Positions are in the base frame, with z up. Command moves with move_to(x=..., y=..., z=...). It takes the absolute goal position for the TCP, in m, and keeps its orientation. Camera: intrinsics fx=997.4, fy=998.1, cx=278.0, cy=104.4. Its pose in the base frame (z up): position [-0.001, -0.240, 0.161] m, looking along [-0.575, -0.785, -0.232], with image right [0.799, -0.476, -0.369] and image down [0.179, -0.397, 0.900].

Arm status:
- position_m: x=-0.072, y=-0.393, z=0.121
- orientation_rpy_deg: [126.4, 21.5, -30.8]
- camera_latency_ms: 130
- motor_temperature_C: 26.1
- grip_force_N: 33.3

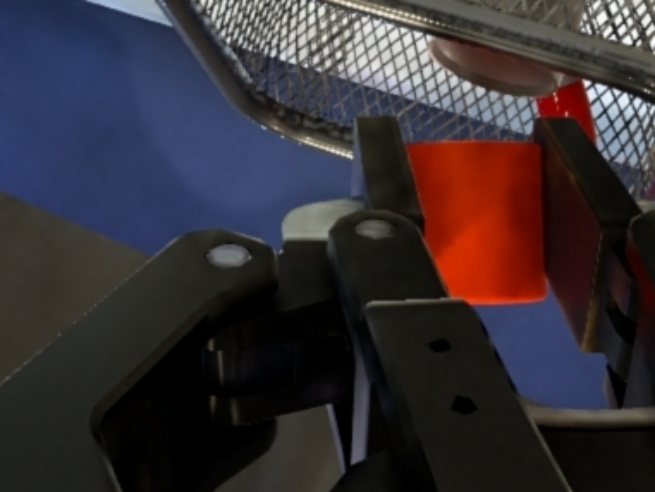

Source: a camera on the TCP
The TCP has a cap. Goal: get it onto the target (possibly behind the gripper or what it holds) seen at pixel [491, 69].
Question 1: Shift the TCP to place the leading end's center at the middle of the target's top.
move_to(x=-0.072, y=-0.393, z=0.106)
